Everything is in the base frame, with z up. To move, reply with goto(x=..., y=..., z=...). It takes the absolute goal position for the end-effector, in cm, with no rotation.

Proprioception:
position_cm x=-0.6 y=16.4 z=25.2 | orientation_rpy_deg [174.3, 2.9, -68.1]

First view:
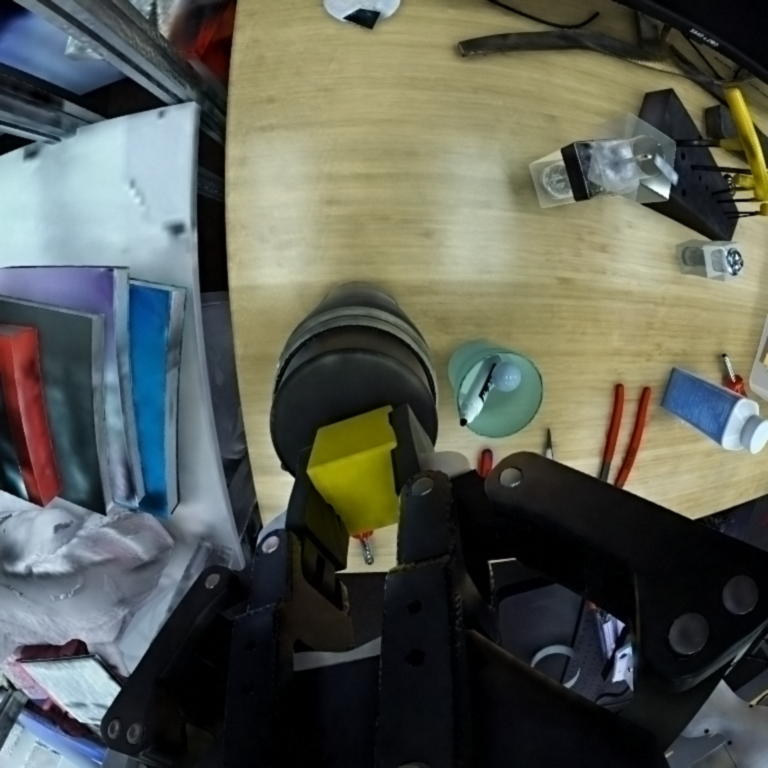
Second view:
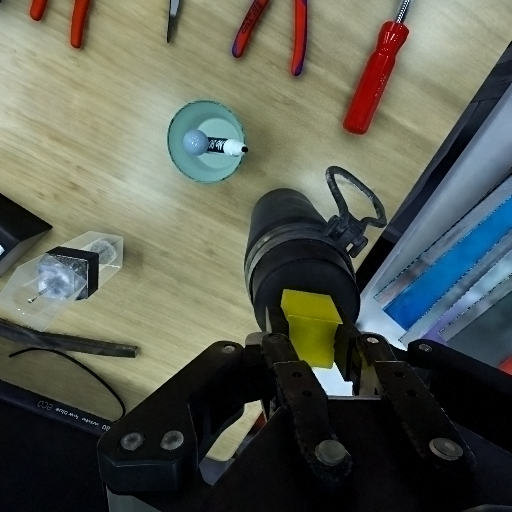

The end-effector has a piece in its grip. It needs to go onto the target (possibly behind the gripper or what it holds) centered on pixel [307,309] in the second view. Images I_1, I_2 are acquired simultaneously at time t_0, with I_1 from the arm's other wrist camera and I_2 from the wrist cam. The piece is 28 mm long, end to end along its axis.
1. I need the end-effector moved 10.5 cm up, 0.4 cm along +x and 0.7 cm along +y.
goto(x=-0.2, y=17.1, z=35.7)
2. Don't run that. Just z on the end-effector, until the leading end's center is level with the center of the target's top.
goto(x=-0.6, y=16.4, z=24.2)
